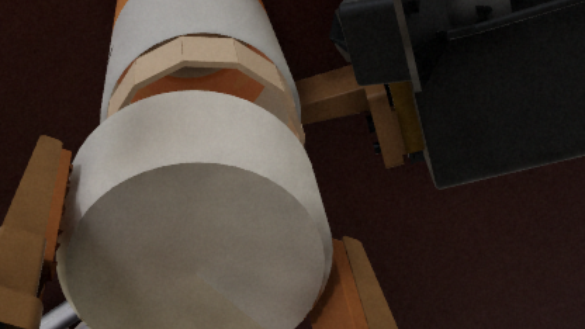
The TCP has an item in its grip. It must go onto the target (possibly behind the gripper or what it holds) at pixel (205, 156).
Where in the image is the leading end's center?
(191, 204)
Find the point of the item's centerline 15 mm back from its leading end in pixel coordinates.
(193, 247)
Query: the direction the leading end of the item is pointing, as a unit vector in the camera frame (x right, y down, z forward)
[-0.04, -0.57, 0.82]
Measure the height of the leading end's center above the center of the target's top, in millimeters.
28.3 mm
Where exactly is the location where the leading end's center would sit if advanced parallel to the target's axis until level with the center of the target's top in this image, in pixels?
(187, 146)
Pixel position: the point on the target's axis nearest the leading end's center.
(211, 214)
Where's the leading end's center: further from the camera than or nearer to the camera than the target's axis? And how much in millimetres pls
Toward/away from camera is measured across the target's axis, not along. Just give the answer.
nearer, 2.9 mm
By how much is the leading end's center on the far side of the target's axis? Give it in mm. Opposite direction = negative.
-2.9
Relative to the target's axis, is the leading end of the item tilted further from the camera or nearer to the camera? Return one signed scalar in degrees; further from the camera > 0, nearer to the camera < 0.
-5.0
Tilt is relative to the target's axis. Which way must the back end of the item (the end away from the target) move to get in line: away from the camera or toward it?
Toward it
